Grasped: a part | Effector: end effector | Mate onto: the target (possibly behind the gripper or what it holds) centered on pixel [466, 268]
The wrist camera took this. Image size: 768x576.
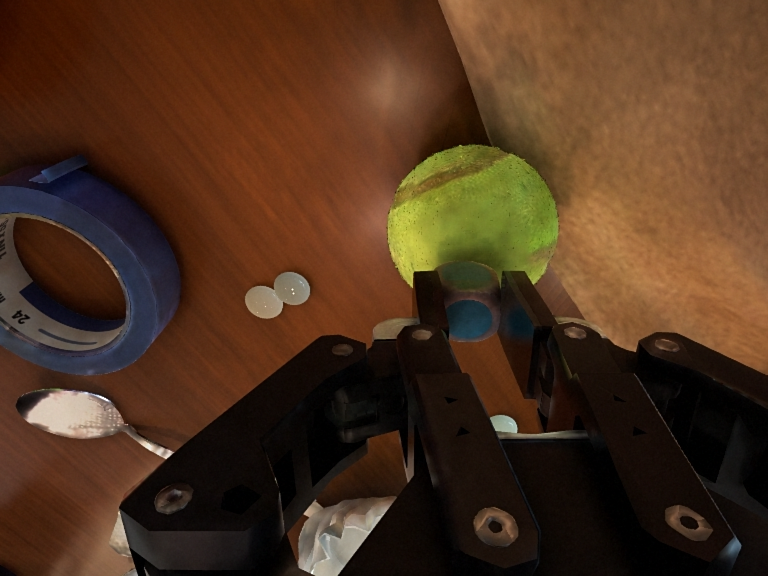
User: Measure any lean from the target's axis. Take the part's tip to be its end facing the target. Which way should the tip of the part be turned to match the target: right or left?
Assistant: Right

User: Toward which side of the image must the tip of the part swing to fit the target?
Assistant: Right

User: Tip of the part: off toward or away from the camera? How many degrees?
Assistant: Away, 3°

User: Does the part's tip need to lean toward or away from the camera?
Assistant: It needs to lean toward the camera.

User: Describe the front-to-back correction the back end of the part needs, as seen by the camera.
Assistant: Leaning away from the camera

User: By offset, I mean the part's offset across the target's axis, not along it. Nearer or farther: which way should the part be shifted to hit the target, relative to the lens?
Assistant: Nearer

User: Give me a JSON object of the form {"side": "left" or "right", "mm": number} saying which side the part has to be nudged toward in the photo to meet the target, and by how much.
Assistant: {"side": "right", "mm": 1}

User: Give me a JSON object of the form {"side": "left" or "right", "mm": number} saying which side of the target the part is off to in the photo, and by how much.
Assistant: {"side": "left", "mm": 1}
